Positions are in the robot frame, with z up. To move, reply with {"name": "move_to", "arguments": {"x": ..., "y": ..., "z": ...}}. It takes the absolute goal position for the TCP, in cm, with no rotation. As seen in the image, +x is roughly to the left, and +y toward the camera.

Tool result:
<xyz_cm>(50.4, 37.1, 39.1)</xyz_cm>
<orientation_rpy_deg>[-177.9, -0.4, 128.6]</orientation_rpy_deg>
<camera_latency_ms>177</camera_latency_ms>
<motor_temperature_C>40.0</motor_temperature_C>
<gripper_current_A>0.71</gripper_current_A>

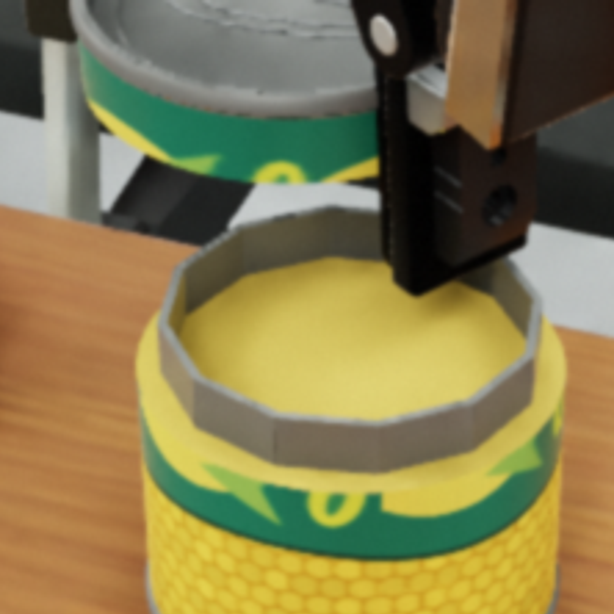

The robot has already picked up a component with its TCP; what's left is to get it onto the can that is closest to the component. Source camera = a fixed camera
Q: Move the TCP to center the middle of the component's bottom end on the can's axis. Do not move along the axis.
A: {"name": "move_to", "arguments": {"x": 49.5, "y": 40.5, "z": 39.1}}

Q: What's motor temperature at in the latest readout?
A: 40.0 C

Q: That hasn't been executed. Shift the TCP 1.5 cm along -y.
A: {"name": "move_to", "arguments": {"x": 50.4, "y": 35.6, "z": 39.1}}
